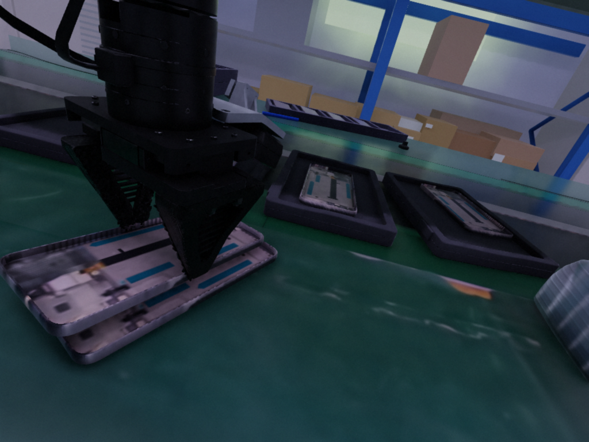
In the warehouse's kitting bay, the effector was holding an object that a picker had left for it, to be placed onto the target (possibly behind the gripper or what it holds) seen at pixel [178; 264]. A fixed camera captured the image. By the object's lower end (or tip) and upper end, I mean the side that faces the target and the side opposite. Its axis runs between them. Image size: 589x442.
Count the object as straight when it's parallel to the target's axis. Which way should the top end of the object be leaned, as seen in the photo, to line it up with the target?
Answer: Left

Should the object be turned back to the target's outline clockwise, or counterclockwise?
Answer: clockwise

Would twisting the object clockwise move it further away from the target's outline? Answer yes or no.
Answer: No

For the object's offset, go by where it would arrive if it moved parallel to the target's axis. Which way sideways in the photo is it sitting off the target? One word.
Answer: left

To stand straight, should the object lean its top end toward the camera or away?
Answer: toward

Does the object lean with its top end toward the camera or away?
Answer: away

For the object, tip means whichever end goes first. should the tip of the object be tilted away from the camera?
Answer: yes
